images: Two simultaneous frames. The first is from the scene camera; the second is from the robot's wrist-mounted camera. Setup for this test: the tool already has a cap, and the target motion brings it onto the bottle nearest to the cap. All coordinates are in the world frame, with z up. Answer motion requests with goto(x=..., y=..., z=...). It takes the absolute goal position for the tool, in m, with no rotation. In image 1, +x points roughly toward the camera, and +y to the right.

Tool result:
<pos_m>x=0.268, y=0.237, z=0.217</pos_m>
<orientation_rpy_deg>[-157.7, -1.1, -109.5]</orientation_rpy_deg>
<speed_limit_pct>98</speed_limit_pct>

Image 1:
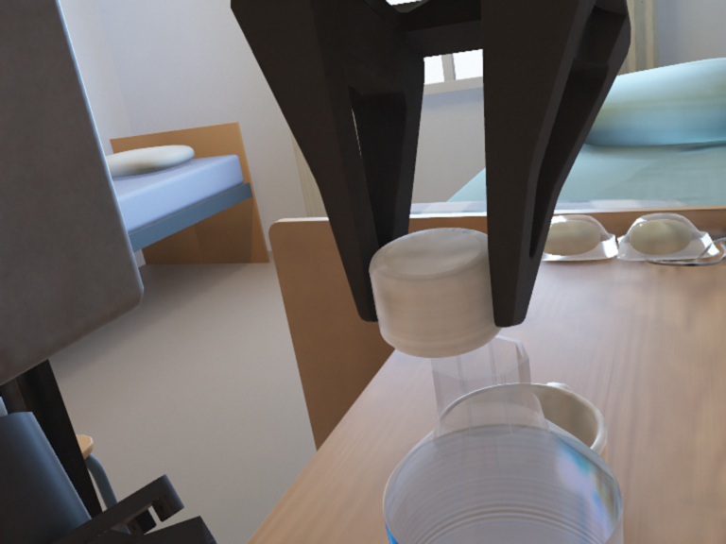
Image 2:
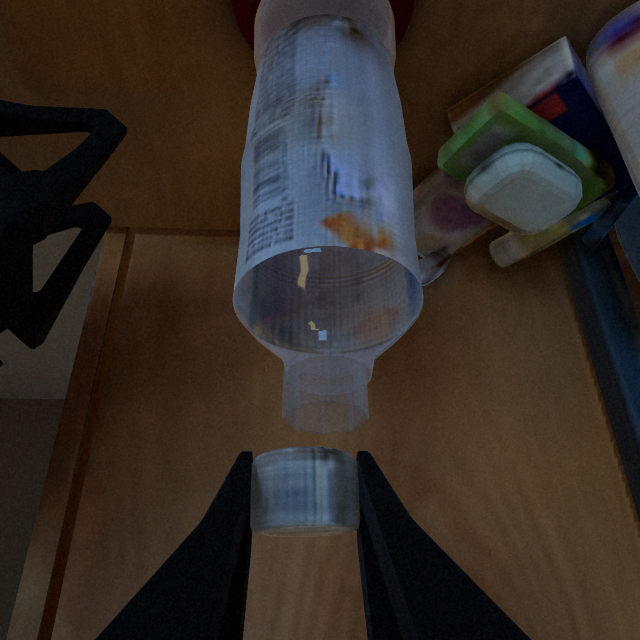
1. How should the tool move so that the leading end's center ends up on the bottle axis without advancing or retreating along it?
goto(x=0.266, y=0.244, z=0.217)

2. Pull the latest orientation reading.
[-157.7, -1.1, -109.5]
